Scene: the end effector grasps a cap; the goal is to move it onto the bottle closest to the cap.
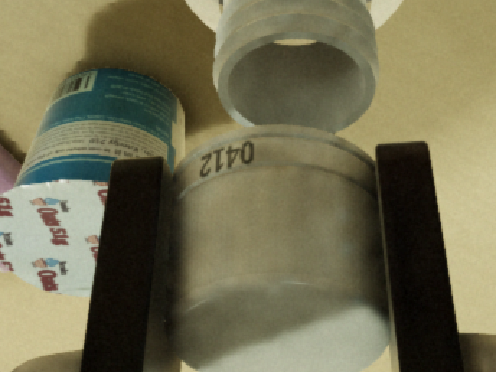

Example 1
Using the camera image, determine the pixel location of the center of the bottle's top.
[296, 89]

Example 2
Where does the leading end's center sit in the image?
[277, 193]

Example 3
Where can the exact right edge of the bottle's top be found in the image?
[376, 89]

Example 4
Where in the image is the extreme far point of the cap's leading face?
[278, 253]

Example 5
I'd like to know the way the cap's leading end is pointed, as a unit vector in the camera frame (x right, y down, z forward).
[0.02, -0.68, 0.73]

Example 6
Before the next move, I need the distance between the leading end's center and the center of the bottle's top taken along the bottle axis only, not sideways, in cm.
1.52 cm

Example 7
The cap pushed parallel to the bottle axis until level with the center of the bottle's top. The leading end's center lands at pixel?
[277, 117]

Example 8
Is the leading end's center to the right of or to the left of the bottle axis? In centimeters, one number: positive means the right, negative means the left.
-0.30

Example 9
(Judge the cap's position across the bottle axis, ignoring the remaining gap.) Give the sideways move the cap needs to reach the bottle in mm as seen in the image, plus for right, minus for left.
+3.0 mm

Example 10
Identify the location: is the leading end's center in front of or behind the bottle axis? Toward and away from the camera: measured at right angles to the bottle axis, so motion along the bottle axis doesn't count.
behind

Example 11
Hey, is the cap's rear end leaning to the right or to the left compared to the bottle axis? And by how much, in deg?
0°

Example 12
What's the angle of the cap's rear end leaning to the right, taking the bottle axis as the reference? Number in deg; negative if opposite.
0
